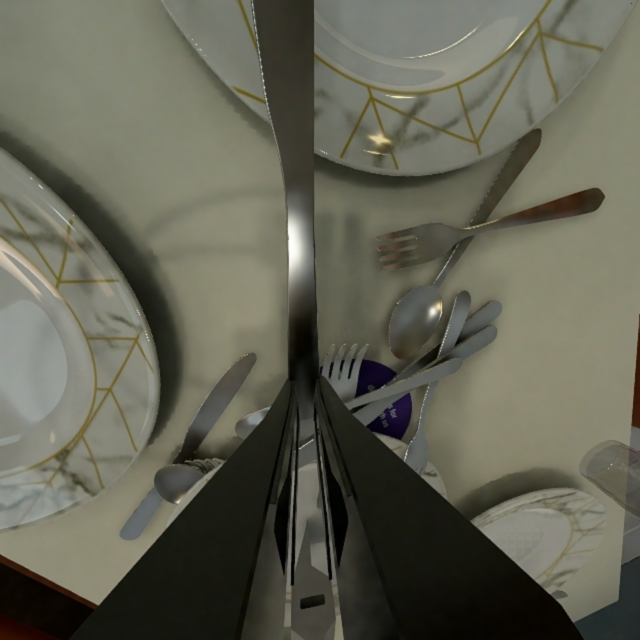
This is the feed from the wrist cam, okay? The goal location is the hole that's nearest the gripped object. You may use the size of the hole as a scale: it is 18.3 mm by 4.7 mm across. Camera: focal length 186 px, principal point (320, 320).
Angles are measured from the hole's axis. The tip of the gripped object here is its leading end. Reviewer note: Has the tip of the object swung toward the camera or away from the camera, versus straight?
The tip has swung 5° away from the camera.
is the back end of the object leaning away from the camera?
no
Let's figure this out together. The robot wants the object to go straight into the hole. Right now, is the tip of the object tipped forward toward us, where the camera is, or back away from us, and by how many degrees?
Back away from us, 5 degrees.
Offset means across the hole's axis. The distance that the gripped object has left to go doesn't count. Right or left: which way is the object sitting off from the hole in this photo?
left
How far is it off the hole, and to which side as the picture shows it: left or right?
6.1 mm to the left
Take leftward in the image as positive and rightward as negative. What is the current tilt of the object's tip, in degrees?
-2°
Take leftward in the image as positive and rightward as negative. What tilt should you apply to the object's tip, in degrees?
2°
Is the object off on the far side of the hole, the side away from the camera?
Yes
